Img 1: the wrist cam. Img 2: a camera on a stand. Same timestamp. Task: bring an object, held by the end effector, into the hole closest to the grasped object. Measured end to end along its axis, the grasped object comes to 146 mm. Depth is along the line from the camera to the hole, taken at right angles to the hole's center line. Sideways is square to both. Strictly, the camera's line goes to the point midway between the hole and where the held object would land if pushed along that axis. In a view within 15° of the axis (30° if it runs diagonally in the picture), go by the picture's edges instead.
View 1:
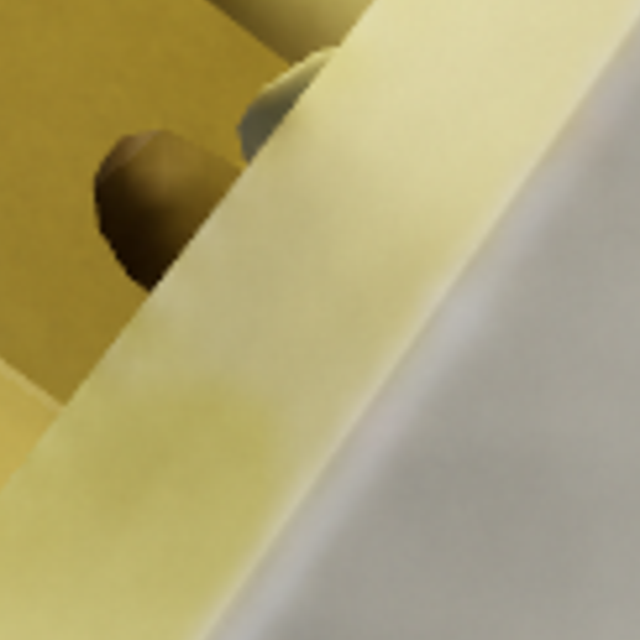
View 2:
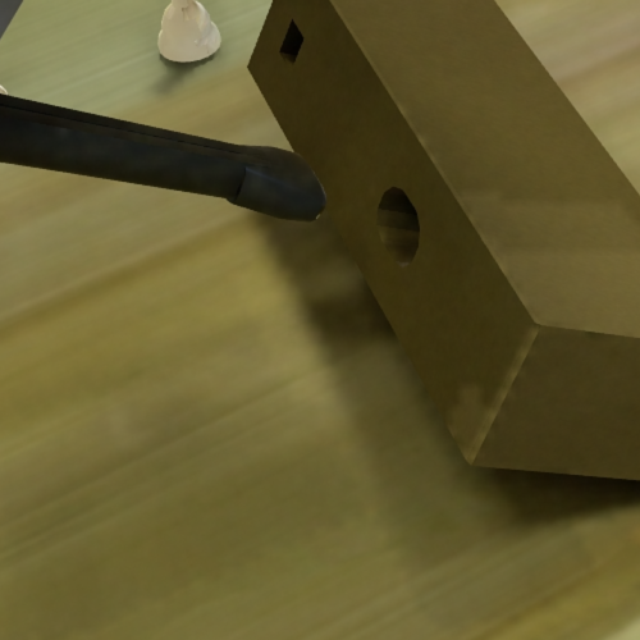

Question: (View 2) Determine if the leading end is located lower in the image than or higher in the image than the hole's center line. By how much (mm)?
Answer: 3.3 mm higher

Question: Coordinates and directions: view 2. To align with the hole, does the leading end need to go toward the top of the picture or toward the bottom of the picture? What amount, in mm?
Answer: 3.3 mm down

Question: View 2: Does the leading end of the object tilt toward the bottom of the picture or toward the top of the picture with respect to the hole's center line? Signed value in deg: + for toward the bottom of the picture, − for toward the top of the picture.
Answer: 1.0

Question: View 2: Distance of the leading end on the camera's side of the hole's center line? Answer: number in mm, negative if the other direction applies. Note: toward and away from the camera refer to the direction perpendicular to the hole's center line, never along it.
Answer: 0.6

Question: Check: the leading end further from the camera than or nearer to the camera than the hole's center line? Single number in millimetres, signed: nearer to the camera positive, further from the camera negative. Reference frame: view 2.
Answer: 0.6
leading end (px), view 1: (348, 204)
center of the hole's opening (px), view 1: (220, 248)
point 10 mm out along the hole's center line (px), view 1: (311, 178)
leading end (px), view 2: (313, 189)
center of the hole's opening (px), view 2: (398, 225)
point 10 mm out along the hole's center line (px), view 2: (338, 216)
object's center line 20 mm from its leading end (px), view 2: (186, 166)
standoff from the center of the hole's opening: 14.9 mm
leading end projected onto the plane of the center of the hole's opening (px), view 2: (403, 203)
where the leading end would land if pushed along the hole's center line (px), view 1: (207, 307)
